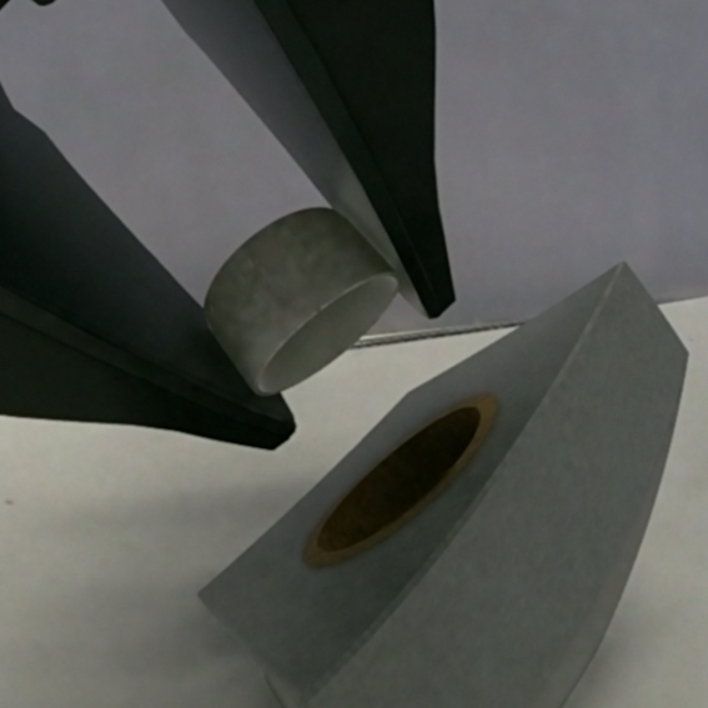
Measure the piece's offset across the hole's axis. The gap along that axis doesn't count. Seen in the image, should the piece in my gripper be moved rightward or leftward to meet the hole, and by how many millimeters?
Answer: Leftward, 7 mm
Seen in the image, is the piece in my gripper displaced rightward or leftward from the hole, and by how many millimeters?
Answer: Rightward, 7 mm
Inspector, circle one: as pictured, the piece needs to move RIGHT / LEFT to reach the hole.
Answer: Left
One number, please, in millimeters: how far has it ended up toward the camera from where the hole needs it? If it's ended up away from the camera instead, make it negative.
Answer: -3 mm
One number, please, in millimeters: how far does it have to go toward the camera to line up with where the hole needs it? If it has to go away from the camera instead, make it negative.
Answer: +3 mm
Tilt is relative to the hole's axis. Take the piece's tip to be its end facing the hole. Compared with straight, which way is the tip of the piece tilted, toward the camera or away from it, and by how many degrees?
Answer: Toward the camera, 12°
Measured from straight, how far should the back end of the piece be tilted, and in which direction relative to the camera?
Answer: 12°, toward the camera
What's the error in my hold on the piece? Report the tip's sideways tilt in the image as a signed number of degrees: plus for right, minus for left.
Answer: -2°
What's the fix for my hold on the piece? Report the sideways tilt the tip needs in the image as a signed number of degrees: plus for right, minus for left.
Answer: 2°
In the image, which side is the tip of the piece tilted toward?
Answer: Left
